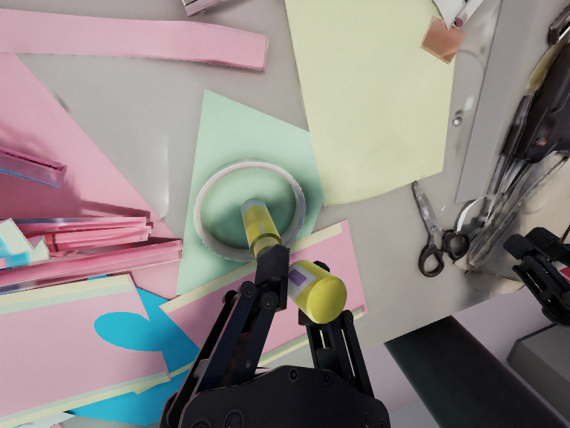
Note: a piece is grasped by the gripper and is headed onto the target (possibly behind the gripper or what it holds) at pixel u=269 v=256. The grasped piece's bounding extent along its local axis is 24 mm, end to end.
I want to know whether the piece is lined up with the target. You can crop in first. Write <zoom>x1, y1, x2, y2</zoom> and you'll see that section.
<zoom>210, 210, 370, 370</zoom>
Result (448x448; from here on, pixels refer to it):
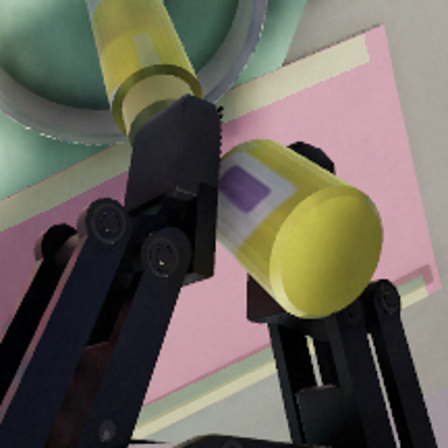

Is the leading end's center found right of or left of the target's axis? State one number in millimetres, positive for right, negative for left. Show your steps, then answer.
Leading end at [253, 194], target at [167, 130]
Gap along the axis ≈ 25.5 mm
Pushed straight on, it lands at [215, 112]
Its miss has a component of 52.0 px right
Scale that way ≈ 4.74 px/mm
Offset = 52.0 / 4.74 = 11.0 mm
=> 11.0

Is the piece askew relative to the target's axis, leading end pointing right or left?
left

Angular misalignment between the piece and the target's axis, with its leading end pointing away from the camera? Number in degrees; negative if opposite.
14
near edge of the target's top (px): [154, 101]
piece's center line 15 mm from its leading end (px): [299, 230]
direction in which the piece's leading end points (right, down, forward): [-0.44, -0.14, 0.89]
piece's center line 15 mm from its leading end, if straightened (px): [282, 258]
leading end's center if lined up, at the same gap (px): [196, 217]
